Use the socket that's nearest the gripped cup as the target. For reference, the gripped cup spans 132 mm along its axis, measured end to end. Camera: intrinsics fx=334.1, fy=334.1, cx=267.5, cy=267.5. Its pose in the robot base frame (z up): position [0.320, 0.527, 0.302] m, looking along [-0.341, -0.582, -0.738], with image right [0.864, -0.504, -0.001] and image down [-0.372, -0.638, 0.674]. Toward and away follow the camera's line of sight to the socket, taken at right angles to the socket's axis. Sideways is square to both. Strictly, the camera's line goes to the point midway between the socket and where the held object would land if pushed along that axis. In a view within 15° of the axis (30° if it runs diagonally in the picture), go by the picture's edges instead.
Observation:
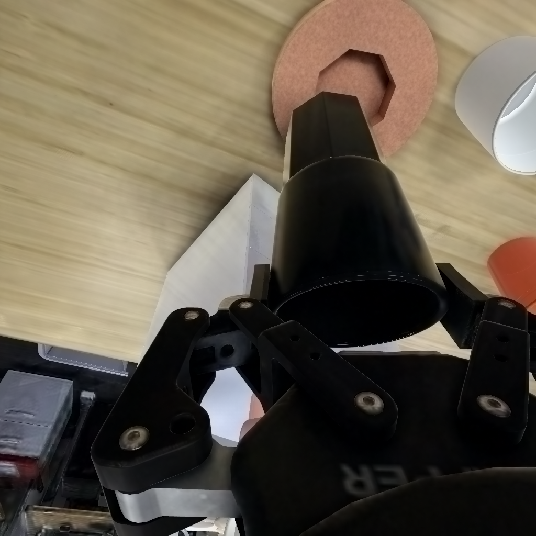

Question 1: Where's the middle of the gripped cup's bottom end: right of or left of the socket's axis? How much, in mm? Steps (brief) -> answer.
Leading end at [326, 130], socket at [352, 96]
Gap along the axis ≈ 44.5 mm
Pushed straight in, it lands at [319, 108]
Its miss has a component of 35.4 px left
Scale that way ≈ 1.47 px/mm
Offset = 35.4 / 1.47 = 24.1 mm
Answer: Left, 24.1 mm
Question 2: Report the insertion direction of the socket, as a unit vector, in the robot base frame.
[0.00, 0.00, -1.00]
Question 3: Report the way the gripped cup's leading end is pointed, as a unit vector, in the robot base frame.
[0.14, 0.24, -0.96]
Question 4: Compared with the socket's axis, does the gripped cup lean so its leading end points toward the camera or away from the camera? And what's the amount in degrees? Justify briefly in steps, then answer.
Leading end at [326, 130]
50 mm back along its center line: [334, 186]
If it were straight, that would be at [338, 164]
The difference has a component of 18.4 px away from the camera
At about 1.61 px/mm, that's 18.4 / 1.61 = 11.4 mm
Its back end leans asin(11.4 / 50) = 13° that way, so its leading end points toward the camera
Answer: Toward, 13°
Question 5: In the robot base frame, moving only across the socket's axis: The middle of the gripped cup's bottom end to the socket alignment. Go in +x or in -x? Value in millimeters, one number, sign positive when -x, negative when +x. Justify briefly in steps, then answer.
Move right ≈ 24.1 mm, along [1.00, 0.05, 0.00]
Move away from the camera ≈ 6.6 mm, along [0.05, -1.00, 0.00]
x: 24.1 × 1.0 + 6.6 × 0.05 = 24.4 mm
Answer: -24.4
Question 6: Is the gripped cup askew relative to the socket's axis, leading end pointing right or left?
Right
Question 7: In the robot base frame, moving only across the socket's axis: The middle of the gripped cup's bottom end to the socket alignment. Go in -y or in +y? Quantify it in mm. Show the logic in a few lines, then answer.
Move right ≈ 24.1 mm, along [1.00, 0.05, 0.00]
Move away from the camera ≈ 6.6 mm, along [0.05, -1.00, 0.00]
y: 24.1 × 0.05 + 6.6 × -1.0 = -5.4 mm
Answer: -y, 5.4 mm
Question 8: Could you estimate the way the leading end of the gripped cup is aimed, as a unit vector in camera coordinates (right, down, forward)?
[0.00, -0.85, 0.53]
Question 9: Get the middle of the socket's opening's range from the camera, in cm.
28.0 cm
